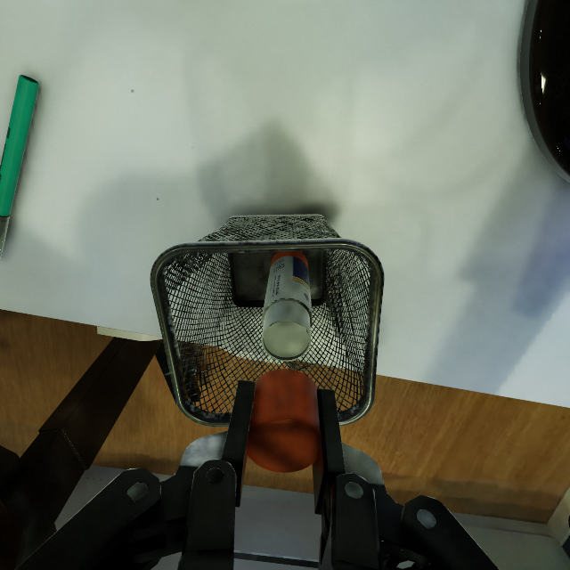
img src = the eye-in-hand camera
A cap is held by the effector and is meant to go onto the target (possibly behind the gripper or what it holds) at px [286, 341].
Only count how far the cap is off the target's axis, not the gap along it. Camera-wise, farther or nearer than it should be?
Farther

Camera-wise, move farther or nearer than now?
Nearer

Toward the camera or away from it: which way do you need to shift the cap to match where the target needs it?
Toward
